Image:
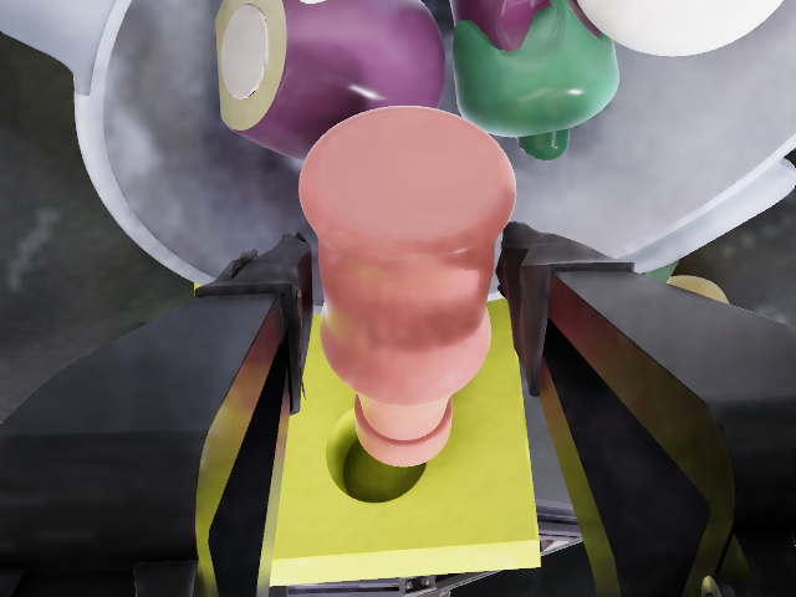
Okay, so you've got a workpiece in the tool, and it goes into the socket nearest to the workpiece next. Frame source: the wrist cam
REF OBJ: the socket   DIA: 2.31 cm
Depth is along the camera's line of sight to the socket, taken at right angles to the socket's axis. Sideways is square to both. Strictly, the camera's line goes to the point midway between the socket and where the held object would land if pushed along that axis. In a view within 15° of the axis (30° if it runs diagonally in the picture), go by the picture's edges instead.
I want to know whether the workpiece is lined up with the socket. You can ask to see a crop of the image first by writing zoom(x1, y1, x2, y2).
zoom(100, 117, 580, 597)
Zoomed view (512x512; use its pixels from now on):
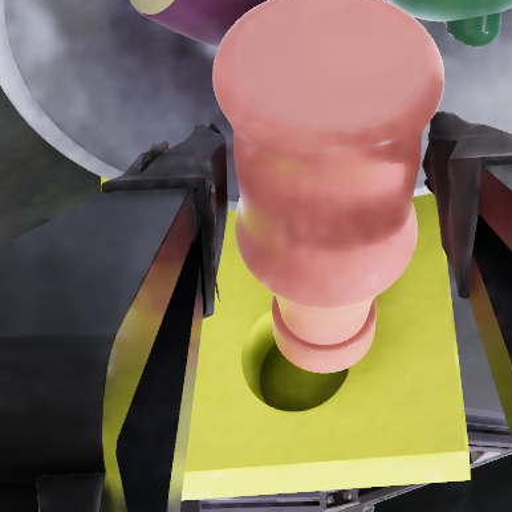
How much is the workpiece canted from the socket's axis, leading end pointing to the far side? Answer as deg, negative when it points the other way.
-6.7
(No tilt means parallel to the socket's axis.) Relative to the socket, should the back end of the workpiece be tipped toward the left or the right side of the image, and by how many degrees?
Toward the left side, 13.9 degrees
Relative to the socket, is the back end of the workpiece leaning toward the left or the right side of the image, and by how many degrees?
Toward the right side, 13.9 degrees
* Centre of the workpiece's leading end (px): (323, 329)
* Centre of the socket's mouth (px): (295, 355)
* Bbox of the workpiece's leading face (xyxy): [273, 286, 374, 375]
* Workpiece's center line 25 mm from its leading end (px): (325, 260)
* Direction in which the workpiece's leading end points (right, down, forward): [0.00, 0.61, 0.79]
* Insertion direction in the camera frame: [0.15, 0.42, 0.89]
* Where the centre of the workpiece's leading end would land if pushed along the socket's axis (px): (328, 339)
